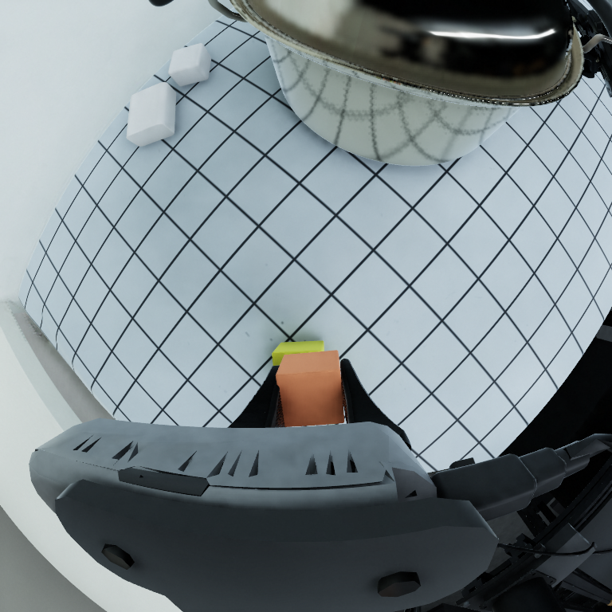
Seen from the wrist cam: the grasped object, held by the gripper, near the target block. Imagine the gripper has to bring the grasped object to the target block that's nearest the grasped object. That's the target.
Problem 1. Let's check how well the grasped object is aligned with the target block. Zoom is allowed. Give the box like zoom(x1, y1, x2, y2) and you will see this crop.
zoom(250, 290, 400, 440)
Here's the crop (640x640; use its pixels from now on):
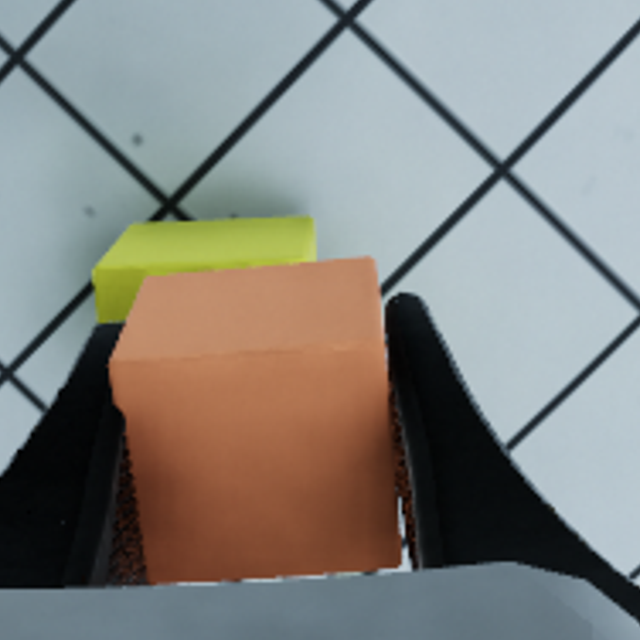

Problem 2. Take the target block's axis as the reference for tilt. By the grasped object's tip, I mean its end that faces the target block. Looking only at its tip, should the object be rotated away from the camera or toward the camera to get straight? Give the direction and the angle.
Away from the camera, 4°

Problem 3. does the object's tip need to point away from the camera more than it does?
yes

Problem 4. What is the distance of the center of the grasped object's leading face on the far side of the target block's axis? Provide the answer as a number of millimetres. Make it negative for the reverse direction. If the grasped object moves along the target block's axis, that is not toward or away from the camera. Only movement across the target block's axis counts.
-6

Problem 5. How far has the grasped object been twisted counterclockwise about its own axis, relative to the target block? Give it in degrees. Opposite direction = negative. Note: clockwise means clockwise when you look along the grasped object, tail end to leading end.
3

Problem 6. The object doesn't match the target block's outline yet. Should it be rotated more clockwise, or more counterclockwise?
It should be rotated more clockwise.

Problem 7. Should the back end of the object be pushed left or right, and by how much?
Left, 3°

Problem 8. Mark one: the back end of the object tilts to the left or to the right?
right

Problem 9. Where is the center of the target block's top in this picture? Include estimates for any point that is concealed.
(205, 368)

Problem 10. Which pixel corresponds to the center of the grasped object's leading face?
(270, 368)

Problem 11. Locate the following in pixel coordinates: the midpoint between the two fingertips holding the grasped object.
(266, 359)

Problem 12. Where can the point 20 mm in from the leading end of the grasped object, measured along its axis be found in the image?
(264, 426)

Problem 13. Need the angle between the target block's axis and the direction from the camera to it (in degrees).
20

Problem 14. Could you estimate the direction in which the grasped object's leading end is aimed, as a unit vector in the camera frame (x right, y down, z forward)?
[0.07, -0.17, 0.98]

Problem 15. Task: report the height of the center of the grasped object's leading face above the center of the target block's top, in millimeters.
8

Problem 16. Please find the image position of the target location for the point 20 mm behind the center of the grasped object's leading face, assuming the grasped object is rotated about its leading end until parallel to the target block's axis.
(260, 414)

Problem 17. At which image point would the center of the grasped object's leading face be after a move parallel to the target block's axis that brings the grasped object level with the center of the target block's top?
(273, 353)
